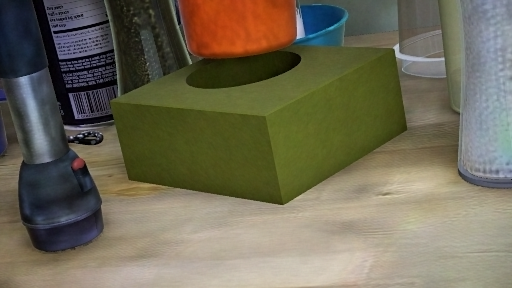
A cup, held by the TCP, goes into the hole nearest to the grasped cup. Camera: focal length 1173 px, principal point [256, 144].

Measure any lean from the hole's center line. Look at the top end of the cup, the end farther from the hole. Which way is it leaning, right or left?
Right
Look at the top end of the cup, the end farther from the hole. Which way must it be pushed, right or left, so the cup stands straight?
Left
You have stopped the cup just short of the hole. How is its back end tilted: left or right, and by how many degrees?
Right, 4.4°
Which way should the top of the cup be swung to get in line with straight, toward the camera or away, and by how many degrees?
Toward the camera, 4.8°
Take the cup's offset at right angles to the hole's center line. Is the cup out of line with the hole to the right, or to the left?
right
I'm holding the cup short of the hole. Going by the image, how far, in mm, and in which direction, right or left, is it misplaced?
2.4 mm, right
